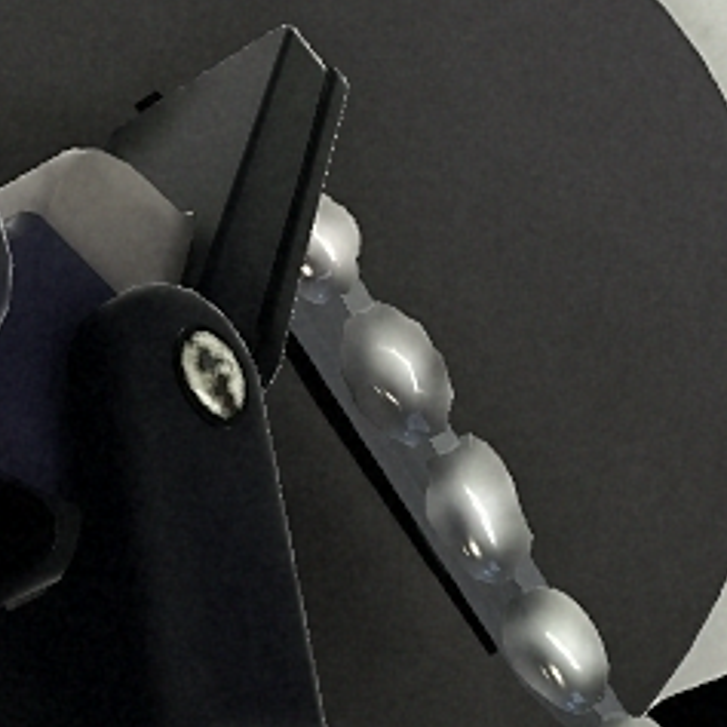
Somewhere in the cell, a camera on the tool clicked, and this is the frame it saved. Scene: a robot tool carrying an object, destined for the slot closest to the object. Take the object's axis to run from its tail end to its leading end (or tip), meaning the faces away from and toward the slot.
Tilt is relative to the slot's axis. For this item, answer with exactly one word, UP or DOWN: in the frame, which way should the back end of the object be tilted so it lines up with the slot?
DOWN
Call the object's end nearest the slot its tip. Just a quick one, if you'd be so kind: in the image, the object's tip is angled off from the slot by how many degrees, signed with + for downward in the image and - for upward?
+2°
